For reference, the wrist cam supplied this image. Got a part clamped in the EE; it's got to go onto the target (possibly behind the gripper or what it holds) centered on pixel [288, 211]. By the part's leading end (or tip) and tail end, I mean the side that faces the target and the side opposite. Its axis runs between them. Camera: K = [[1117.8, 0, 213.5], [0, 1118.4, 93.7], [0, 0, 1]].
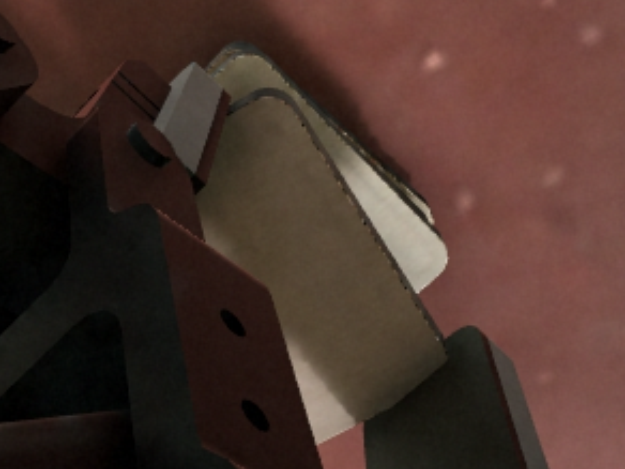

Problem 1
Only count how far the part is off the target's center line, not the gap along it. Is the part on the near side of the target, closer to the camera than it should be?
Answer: No

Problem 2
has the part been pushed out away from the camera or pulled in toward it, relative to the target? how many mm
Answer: pushed out away from the camera, 1 mm

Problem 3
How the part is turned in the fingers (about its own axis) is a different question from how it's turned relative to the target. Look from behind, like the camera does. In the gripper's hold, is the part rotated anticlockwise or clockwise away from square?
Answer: It's rotated clockwise by 14 degrees.

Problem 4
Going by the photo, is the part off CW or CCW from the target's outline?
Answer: It's off 13° CW.

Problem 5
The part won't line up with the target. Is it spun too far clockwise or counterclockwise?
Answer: It's spun 13° too far clockwise.

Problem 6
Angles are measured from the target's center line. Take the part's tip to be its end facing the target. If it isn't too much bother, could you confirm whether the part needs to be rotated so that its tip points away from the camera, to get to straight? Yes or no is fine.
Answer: Yes
